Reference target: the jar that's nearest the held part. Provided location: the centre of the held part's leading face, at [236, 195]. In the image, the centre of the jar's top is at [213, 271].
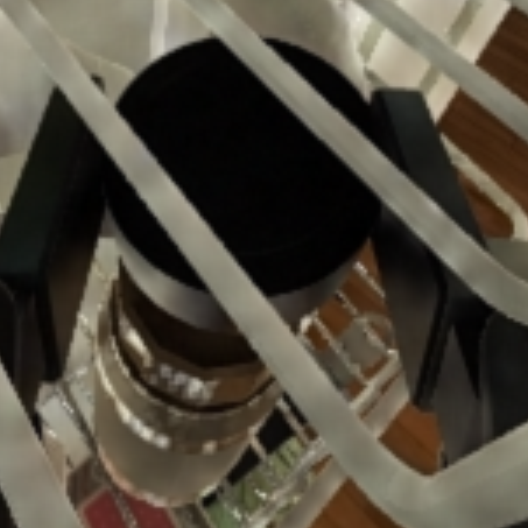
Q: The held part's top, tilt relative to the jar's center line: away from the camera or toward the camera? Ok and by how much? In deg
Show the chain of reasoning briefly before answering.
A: If it were straight, the held part would be seen about 31° from end-on
It's seen about 25° from end-on
Its top leans 31 - 25 = 6° toward the camera, so its leading end points away from the camera
Answer: toward, 6°
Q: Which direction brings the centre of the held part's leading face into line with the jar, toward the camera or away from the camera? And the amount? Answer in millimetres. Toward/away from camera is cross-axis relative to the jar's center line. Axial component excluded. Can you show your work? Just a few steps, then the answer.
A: Leading end at [236, 195], jar at [213, 271]
Gap along the axis ≈ 26.5 mm
Pushed straight on, it lands at [217, 262]
Its miss has a component of 9.7 px away from the camera
Scale that way ≈ 4.83 px/mm
Offset = 9.7 / 4.83 = 2.0 mm
Answer: toward, 2.0 mm
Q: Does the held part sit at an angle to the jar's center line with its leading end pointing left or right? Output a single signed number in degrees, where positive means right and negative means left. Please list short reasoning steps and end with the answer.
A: Leading end at [236, 195]
10 mm back along its center line: [238, 169]
If it were straight, that would be at [245, 164]
The difference has a component of 5.5 px left
At about 6.09 px/mm, that's 5.5 / 6.09 = 0.9 mm
Its top leans asin(0.9 / 10) = 5° that way, so its leading end points right
Answer: 5
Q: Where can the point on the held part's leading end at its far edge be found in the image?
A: [264, 92]
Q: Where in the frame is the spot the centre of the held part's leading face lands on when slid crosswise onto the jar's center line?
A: [231, 204]
